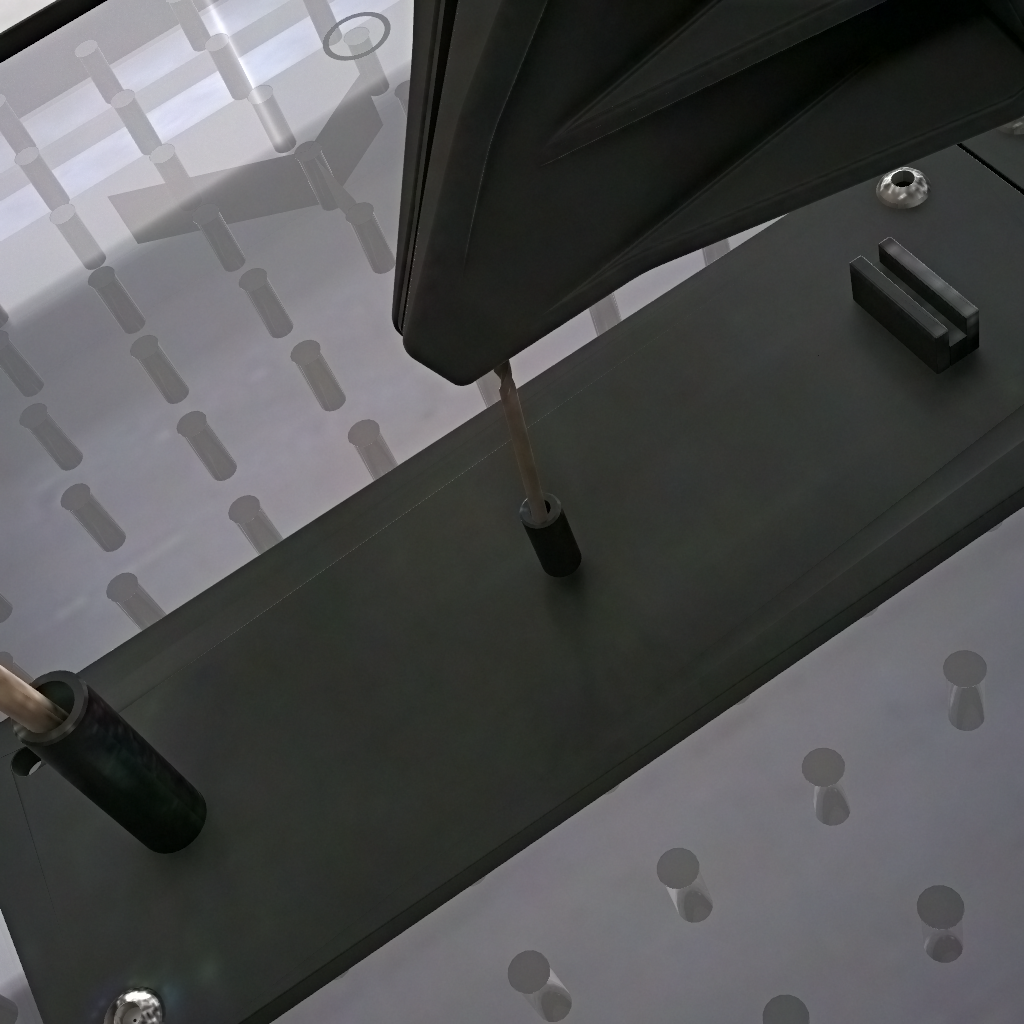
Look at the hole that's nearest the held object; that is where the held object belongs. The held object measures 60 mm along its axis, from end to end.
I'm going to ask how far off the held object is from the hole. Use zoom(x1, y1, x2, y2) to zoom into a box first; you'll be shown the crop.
zoom(420, 380, 610, 570)
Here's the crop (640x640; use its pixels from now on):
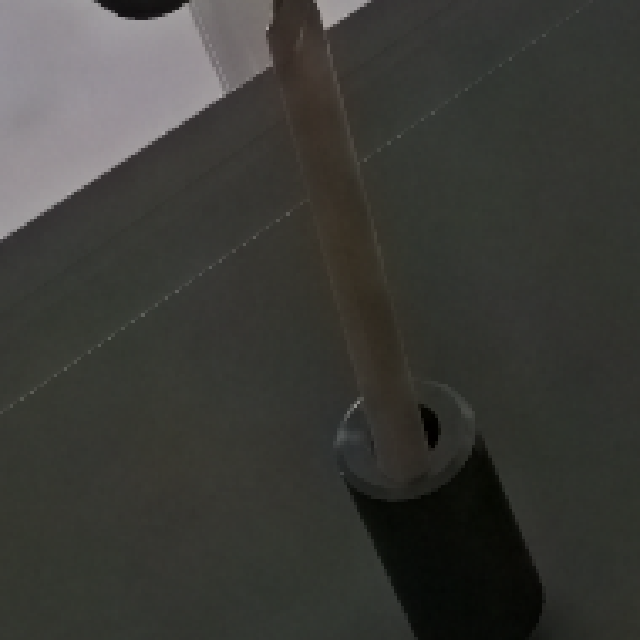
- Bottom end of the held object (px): (405, 462)
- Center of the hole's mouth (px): (402, 434)
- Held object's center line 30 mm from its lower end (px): (297, 36)
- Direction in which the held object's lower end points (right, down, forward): [0.16, 0.56, 0.81]
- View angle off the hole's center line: 37°
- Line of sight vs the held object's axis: 35°
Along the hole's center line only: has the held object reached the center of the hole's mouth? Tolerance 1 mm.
Yes
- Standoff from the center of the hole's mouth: 1 mm
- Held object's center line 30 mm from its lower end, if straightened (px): (224, 46)
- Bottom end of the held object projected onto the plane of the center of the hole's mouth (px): (409, 471)
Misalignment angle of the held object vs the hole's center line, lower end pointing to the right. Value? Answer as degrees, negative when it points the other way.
-5
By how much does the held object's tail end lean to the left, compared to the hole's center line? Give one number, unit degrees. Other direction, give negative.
-5
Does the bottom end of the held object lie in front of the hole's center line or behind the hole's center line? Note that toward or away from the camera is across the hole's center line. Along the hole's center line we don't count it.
In front
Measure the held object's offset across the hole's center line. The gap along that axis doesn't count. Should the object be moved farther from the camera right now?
Yes
